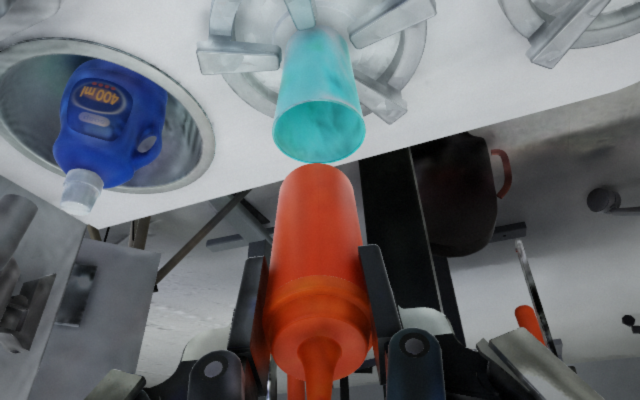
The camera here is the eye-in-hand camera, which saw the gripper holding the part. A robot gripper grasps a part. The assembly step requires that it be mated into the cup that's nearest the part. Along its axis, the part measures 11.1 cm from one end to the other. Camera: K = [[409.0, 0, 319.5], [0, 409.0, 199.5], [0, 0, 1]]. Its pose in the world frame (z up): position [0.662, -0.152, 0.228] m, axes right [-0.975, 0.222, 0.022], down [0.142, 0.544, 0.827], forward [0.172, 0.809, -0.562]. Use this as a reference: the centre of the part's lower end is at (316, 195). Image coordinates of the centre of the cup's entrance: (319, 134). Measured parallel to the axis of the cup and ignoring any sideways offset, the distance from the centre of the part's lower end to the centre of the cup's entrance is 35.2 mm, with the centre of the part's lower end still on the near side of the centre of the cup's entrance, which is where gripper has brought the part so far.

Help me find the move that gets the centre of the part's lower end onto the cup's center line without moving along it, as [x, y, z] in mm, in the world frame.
[-3.0, -4.4, 0.0]
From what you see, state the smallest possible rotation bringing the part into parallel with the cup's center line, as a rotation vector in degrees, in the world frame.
[-26, 6, 0]
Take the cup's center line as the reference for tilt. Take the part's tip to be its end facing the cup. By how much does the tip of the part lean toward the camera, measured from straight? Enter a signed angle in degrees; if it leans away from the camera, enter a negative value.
-26°
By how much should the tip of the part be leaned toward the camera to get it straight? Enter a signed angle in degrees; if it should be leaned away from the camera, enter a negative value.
26°
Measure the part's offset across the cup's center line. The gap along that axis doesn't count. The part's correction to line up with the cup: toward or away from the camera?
Toward
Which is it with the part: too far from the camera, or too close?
Too far from the camera, 5.0 mm.
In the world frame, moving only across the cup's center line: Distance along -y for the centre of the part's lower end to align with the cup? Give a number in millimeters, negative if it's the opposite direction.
4.4
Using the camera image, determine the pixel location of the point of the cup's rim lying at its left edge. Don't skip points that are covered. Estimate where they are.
(274, 135)
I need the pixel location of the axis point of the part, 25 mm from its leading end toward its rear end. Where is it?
(317, 223)
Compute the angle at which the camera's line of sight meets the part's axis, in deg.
29
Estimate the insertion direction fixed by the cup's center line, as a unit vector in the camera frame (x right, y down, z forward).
[-0.02, -0.83, 0.56]
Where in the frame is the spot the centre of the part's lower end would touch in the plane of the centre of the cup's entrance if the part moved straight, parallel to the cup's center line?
(315, 141)
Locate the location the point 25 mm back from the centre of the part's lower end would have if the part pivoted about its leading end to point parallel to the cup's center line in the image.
(317, 241)
